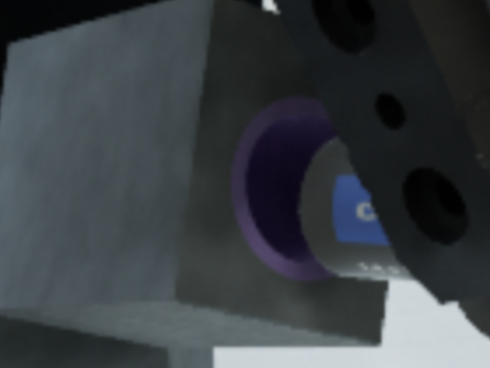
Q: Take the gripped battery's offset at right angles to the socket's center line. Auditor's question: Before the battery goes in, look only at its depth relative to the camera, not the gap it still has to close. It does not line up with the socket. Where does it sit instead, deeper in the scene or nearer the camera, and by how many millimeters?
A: Deeper in the scene, 1.3 mm

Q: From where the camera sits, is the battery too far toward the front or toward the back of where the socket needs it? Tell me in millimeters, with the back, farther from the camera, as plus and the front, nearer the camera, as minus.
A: +1.3 mm

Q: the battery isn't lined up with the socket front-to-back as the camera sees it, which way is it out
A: back, away from the camera

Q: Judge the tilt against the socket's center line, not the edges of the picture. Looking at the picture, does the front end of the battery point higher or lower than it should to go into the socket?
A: higher

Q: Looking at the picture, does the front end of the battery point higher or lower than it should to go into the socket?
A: higher

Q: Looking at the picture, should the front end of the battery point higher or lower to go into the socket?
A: lower

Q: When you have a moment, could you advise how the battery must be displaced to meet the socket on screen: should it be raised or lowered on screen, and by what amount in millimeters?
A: Raised, 2.1 mm
